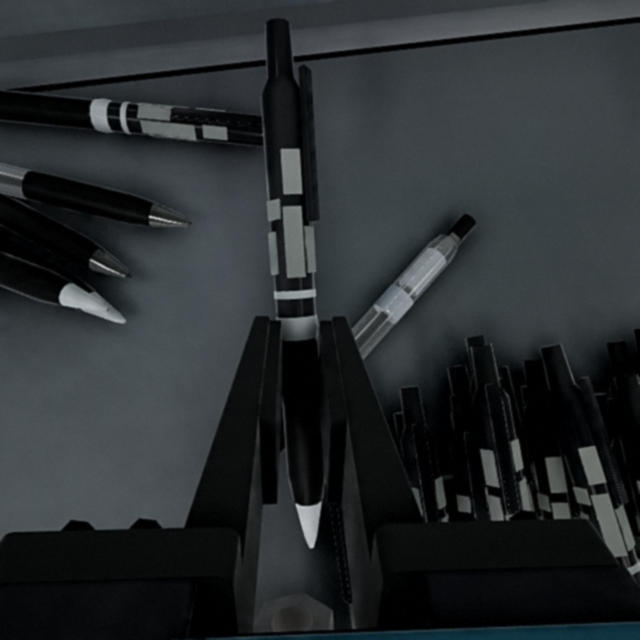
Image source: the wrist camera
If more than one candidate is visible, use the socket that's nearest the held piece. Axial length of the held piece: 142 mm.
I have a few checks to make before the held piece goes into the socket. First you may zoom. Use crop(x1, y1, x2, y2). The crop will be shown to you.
crop(140, 360, 420, 640)
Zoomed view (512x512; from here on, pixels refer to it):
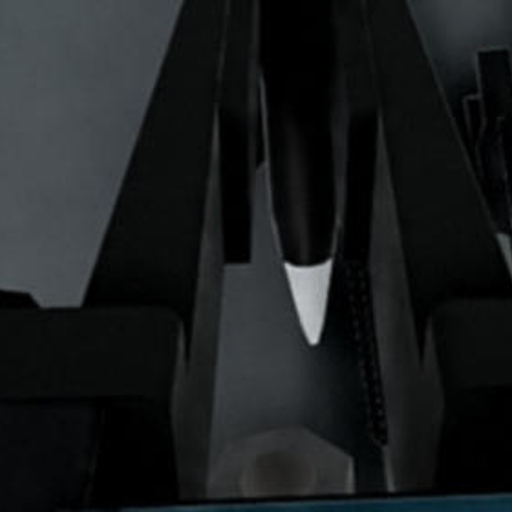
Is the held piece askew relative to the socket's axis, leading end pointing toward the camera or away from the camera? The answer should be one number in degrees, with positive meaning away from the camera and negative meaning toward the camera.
0.4
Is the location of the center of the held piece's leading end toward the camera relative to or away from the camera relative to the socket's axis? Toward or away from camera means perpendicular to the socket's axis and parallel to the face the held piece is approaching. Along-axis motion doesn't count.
Away
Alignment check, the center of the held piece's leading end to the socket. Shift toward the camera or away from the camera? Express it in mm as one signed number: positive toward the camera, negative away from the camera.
7.0
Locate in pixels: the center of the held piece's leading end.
(313, 341)
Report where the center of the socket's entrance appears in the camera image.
(278, 478)
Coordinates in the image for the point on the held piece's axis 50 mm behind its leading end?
(293, 36)
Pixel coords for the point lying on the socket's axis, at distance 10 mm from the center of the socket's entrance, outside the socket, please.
(274, 418)
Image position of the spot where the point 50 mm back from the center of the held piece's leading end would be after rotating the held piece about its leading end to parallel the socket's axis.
(296, 35)
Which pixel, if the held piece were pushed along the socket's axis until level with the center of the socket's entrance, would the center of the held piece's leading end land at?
(319, 440)
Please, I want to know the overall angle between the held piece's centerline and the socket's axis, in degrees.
0.7°
